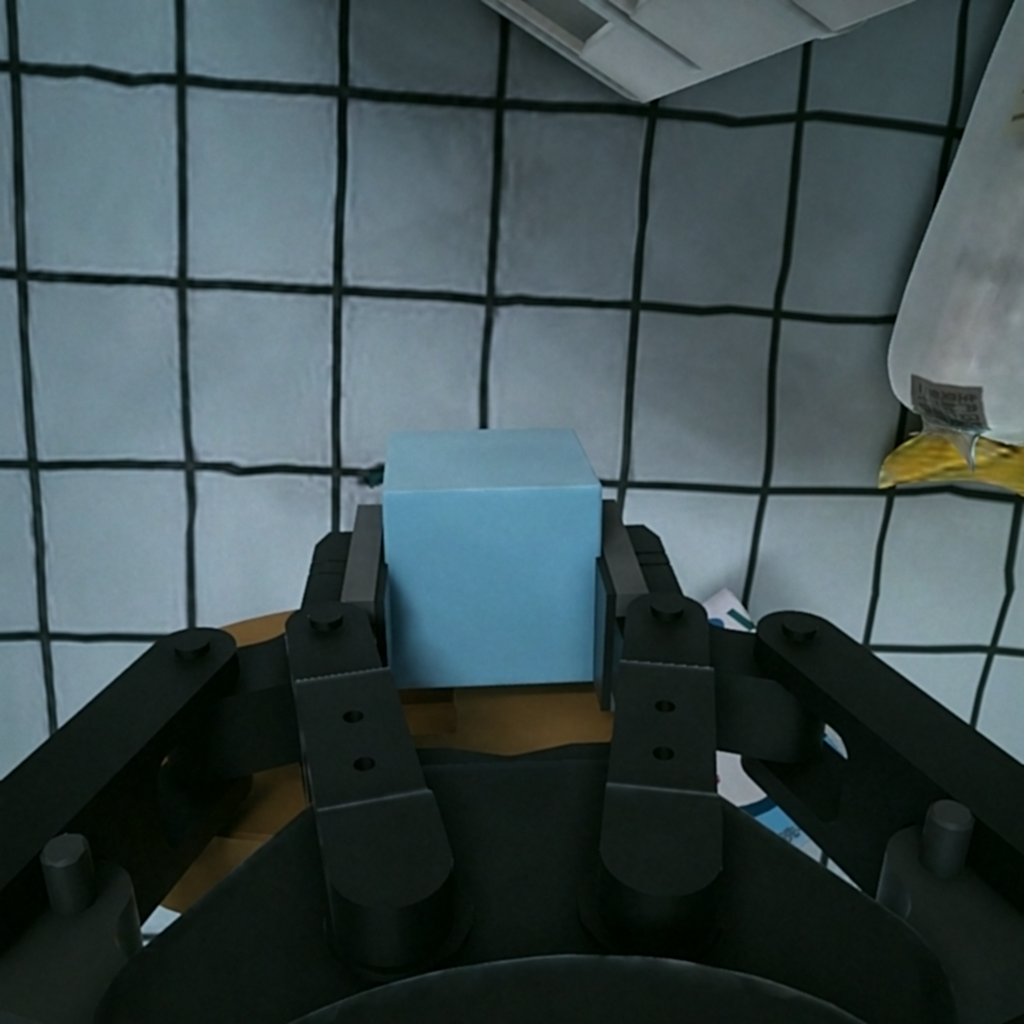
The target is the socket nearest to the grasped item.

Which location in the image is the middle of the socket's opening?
(357, 691)

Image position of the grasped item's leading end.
(489, 639)

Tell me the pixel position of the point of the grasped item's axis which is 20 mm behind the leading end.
(488, 537)

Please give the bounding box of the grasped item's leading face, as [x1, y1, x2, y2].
[390, 596, 598, 690]

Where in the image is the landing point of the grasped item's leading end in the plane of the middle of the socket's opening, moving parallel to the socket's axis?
(490, 688)

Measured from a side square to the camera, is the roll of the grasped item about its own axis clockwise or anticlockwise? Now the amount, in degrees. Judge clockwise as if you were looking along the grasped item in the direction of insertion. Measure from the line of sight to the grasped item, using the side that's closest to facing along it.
3 degrees anticlockwise

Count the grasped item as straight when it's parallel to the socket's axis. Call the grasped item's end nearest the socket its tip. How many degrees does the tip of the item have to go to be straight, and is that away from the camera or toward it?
4°, toward the camera

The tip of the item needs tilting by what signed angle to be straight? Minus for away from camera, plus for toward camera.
+4°

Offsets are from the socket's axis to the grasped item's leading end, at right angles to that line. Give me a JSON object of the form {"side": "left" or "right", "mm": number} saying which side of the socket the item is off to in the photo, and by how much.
{"side": "right", "mm": 24.7}

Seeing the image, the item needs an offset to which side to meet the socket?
The left
